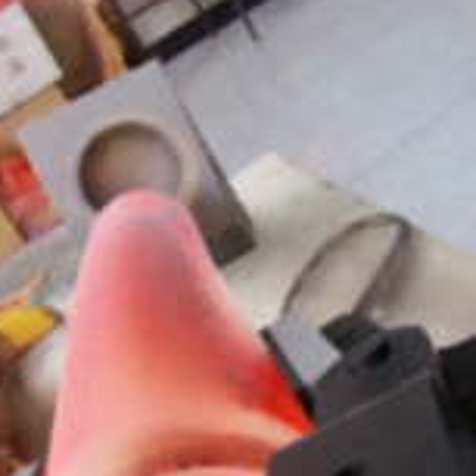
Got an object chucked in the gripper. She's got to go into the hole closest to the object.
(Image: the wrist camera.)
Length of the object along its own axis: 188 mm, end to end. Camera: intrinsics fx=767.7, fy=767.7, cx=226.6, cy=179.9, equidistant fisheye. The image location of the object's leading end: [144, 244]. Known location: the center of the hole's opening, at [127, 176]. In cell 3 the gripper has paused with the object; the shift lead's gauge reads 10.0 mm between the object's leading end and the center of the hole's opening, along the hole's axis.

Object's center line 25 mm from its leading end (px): [147, 259]
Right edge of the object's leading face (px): [200, 243]
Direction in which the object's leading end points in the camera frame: [-0.14, -0.10, 0.99]
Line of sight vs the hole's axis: 5°
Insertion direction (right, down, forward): [-0.07, -0.07, 0.99]
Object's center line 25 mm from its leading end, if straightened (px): [142, 256]
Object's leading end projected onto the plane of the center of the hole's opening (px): [145, 240]
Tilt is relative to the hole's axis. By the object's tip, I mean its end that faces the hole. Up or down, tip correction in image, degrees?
Down 2°
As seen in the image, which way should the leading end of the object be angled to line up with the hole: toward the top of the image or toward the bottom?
bottom
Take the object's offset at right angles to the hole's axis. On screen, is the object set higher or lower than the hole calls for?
lower
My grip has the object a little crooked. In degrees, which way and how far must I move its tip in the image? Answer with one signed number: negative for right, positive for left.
-4°
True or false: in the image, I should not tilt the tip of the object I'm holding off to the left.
True
